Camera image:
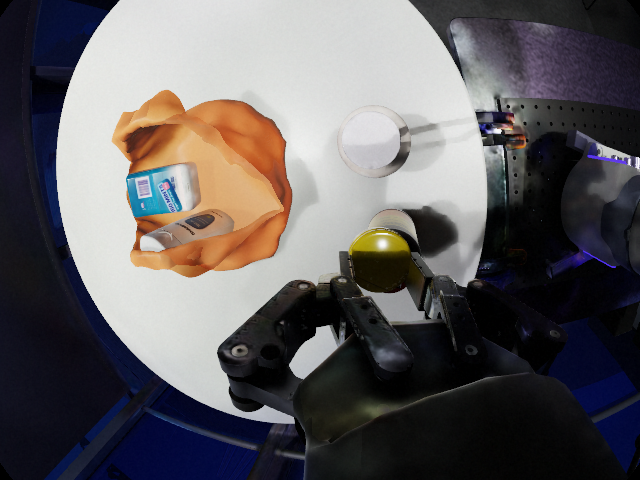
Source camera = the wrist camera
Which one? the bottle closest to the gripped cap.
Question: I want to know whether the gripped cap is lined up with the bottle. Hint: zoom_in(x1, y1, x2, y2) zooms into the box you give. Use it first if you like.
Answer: zoom_in(300, 190, 440, 330)
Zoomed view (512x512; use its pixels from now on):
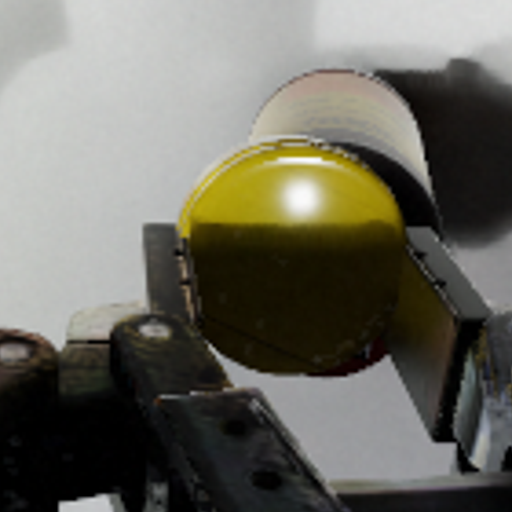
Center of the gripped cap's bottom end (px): (283, 245)
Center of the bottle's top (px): (326, 304)
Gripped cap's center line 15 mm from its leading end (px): (296, 266)
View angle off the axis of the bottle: 26°
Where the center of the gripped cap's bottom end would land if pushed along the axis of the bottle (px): (286, 230)

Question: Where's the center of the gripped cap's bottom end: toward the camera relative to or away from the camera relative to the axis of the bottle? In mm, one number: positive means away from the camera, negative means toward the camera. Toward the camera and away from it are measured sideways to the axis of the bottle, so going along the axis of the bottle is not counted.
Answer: -14.3

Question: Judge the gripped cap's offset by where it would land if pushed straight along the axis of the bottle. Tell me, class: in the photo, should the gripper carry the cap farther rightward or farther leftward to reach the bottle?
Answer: It should carry it farther rightward.

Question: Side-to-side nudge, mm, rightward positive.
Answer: 9.2 mm

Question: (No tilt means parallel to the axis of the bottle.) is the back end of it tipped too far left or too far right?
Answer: right

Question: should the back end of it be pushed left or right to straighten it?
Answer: left

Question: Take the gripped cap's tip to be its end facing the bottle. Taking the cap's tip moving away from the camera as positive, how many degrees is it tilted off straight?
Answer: 10°

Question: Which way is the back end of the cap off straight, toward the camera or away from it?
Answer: Toward the camera, by 10°.
